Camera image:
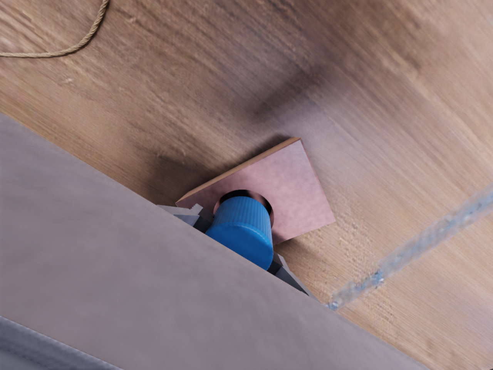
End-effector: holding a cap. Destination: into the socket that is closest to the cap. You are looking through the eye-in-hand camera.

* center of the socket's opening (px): (243, 218)
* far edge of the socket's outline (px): (238, 243)
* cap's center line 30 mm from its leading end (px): (236, 250)
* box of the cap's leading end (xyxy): [214, 196, 269, 244]
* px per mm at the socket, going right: 1.3
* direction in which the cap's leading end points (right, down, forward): [0.07, -0.33, 0.94]
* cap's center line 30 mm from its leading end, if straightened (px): (236, 250)
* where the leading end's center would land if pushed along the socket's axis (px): (242, 220)
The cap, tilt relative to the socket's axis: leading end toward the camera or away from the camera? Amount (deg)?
0 degrees
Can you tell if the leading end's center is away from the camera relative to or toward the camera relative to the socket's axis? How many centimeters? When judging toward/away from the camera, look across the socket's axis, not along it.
away, 0.2 cm
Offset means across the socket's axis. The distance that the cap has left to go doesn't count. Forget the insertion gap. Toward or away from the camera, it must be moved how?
Toward the camera
